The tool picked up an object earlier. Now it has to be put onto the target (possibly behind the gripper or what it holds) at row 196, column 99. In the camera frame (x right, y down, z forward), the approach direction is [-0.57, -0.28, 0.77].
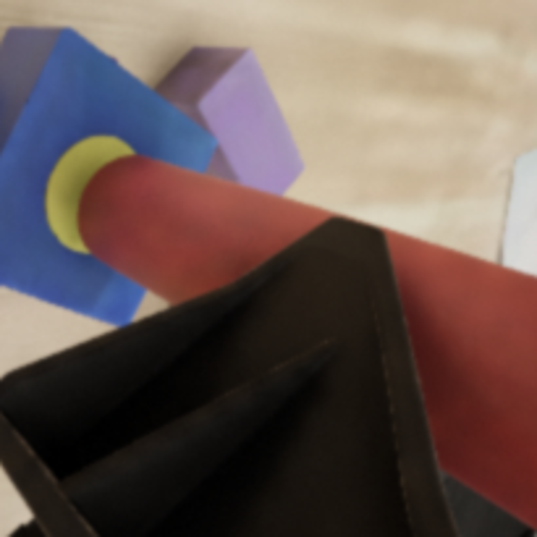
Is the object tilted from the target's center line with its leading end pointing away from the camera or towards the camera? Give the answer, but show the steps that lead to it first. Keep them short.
If it were straight, the object would be seen about 39° from end-on
It's seen about 36° from end-on
Its tail end leans 39 - 36 = 3° towards the camera, so its leading end points away from the camera
=> Away
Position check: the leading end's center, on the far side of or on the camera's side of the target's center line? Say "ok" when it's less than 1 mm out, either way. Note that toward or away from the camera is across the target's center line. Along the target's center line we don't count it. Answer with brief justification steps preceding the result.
Leading end at (127, 210), target at (99, 196)
Gap along the axis ≈ 3.1 mm
Pushed straight on, it lands at (122, 208)
Its miss has a component of 26.1 px away from the camera
Scale that way ≈ 2.43 px/mm
Offset = 26.1 / 2.43 = 10.7 mm
=> Far side
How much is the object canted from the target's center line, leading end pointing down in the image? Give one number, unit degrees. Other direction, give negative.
-2
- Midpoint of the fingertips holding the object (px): (377, 291)
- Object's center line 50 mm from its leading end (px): (229, 257)
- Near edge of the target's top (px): (50, 176)
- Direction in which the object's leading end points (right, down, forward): [-0.52, -0.29, 0.80]
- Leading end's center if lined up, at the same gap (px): (104, 198)
